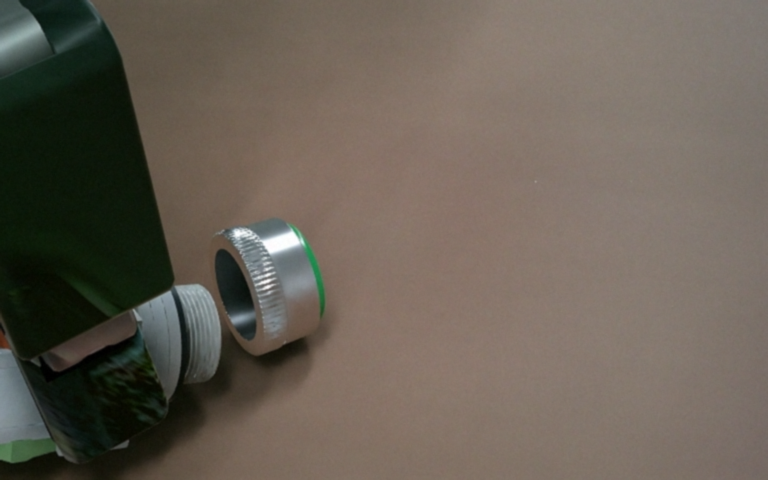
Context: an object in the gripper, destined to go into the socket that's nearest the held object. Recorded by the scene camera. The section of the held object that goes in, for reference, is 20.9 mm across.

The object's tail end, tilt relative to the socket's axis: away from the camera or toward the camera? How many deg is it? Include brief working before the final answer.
If it were straight, the object would be seen about 74° from end-on
It's seen about 67° from end-on
Its tail end leans 74 - 67 = 7° toward the camera, so its leading end points away from the camera
=> 7° toward
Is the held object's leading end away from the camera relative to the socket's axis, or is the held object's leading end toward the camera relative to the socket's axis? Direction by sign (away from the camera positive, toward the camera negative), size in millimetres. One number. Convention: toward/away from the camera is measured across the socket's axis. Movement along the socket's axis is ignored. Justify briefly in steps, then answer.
Leading end at (201, 332), socket at (235, 294)
Gap along the axis ≈ 11.2 mm
Pushed straight in, it lands at (248, 316)
Its miss has a component of 5.8 px toward the camera
Scale that way ≈ 1.41 px/mm
Offset = 5.8 / 1.41 = 4.1 mm
=> -4.1
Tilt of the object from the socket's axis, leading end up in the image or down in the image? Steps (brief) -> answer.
Leading end at (201, 332)
30 mm back along its center line: (65, 345)
If it were straight, that would be at (67, 379)
The difference has a component of 32.6 px up in the image
At about 4.9 px/mm, that's 32.6 / 4.9 = 6.7 mm
Its tail end leans asin(6.7 / 30) = 13° that way, so its leading end points down in the image
=> Down
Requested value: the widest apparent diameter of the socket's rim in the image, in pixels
96
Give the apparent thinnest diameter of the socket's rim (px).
29
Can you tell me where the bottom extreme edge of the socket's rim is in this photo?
(251, 341)
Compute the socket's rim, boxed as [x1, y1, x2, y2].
[214, 249, 256, 340]
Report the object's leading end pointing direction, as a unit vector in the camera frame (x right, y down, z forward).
[0.86, -0.05, 0.51]
